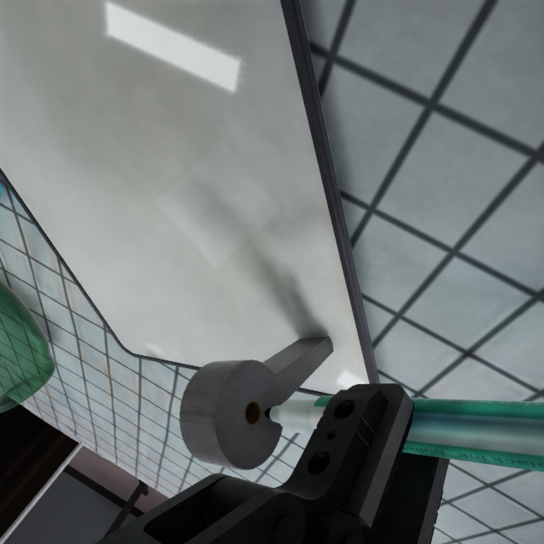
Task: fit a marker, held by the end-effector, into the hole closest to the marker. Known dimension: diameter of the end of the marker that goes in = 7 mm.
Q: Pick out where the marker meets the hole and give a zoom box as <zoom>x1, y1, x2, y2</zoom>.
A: <zoom>230, 350, 340, 460</zoom>
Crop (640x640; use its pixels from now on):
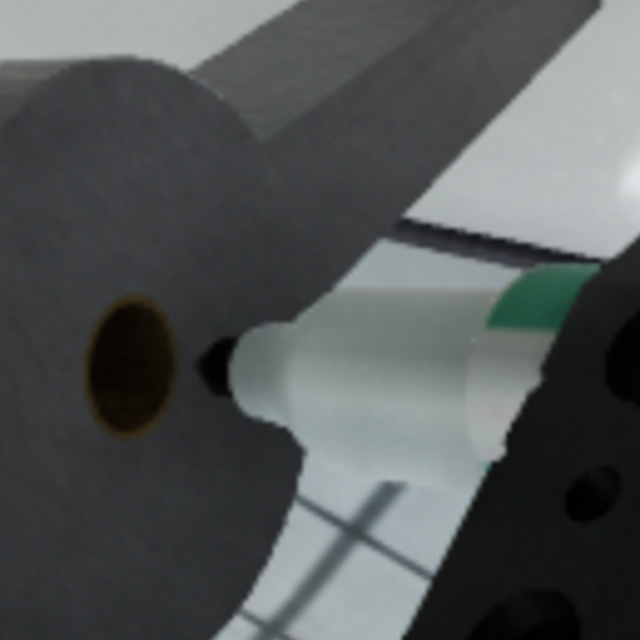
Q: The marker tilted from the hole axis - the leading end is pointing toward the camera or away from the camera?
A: Away
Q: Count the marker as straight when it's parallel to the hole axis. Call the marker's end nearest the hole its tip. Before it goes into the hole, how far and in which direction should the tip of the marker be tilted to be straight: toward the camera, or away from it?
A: 11° toward the camera
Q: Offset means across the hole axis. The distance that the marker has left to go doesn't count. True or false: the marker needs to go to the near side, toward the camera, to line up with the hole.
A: True
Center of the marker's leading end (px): (202, 366)
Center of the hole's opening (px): (131, 366)
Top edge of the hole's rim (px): (136, 302)
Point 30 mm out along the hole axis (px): (483, 393)
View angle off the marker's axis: 38 degrees
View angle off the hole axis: 48 degrees
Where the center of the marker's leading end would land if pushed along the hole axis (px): (183, 365)
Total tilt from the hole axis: 11 degrees
